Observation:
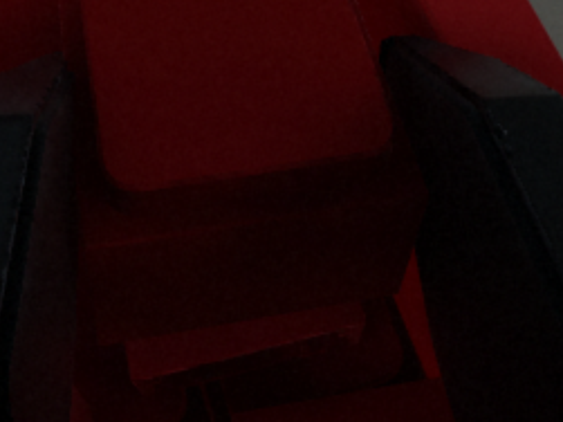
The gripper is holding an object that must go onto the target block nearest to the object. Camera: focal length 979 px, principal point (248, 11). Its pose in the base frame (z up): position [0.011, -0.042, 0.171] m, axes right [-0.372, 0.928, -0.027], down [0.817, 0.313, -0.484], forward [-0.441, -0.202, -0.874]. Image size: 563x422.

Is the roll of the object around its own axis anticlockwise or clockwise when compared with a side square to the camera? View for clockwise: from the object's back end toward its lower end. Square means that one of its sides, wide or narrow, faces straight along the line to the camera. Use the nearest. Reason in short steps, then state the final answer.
Across its lower end, its midline runs from (85, 212) to (359, 170)
Square to the camera, that would run from (86, 186) to (364, 194)
So it's rolled about 12° anticlockwise
=> Anticlockwise

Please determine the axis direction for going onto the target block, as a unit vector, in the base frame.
[0.00, 0.00, -1.00]

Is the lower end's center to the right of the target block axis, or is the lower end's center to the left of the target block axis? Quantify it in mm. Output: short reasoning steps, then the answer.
Lower end at (225, 190), target block at (233, 279)
Gap along the axis ≈ 24.9 mm
Pushed straight on, it lands at (234, 251)
Its miss has a component of 0.9 px to the right
Scale that way ≈ 7.55 px/mm
Offset = 0.9 / 7.55 = 0.1 mm
=> Right, 0.1 mm

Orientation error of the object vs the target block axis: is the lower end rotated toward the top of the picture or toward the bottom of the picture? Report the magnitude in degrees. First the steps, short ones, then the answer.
Lower end at (225, 190)
20 mm back along its center line: (229, 76)
If it were straight, that would be at (215, 121)
The difference has a component of 46.7 px toward the top of the picture
At about 9.71 px/mm, that's 46.7 / 9.71 = 4.8 mm
Its back end leans asin(4.8 / 20) = 14° that way, so its lower end points toward the bottom of the picture
=> Down, 14 degrees

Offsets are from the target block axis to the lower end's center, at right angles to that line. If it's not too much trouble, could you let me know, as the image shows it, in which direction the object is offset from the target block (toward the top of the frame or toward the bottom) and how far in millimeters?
Toward the top of the frame, 3.7 mm

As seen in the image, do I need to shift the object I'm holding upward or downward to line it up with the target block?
downward

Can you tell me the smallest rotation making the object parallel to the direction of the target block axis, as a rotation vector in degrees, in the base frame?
[-2, 14, 0]

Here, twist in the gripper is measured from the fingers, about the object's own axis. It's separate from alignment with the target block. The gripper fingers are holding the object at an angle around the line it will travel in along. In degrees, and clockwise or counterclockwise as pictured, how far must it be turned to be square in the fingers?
7 degrees, clockwise

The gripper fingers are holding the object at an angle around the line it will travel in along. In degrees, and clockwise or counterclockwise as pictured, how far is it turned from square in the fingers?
7 degrees, counterclockwise

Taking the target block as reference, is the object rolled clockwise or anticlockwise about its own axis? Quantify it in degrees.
Clockwise, 2 degrees

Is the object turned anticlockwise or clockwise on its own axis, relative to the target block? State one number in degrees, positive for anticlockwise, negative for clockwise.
-2

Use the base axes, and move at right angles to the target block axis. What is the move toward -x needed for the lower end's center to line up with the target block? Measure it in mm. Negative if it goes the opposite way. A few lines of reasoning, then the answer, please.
Move to the right ≈ -0.1 mm, along [-0.37, 0.93, 0.00]
Move toward the bottom of the picture ≈ 3.7 mm, along [0.93, 0.37, 0.00]
x: -0.1 × -0.37 + 3.7 × 0.93 = 3.5 mm
=> -3.5

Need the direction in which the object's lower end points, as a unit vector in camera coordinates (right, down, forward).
[-0.04, 0.68, 0.73]

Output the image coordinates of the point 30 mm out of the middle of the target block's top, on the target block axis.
(221, 208)

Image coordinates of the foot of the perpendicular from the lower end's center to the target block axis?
(223, 223)

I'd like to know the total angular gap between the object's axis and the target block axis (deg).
14 degrees
